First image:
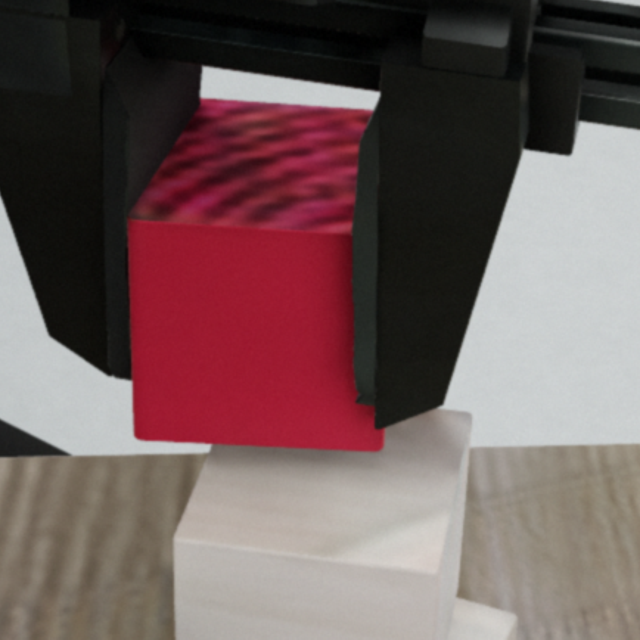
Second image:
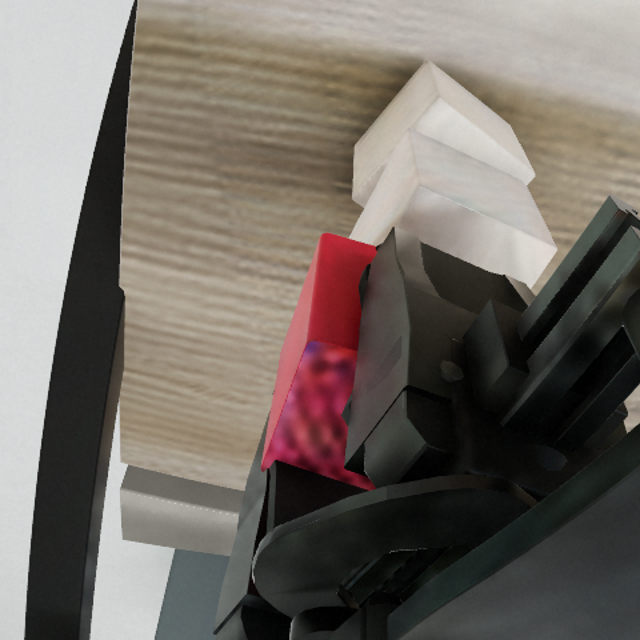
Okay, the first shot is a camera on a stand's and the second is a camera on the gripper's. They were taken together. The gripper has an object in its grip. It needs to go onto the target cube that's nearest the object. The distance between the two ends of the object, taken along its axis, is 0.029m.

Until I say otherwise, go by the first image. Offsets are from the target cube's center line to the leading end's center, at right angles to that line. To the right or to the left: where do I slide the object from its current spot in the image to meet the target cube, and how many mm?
To the right, 7 mm

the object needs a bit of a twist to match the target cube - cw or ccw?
cw

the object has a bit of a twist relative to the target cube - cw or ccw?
ccw

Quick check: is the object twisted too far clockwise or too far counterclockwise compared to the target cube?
counterclockwise

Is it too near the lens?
No

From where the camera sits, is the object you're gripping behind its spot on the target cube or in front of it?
Behind

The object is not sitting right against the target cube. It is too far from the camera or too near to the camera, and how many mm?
Too far from the camera, by 13 mm.
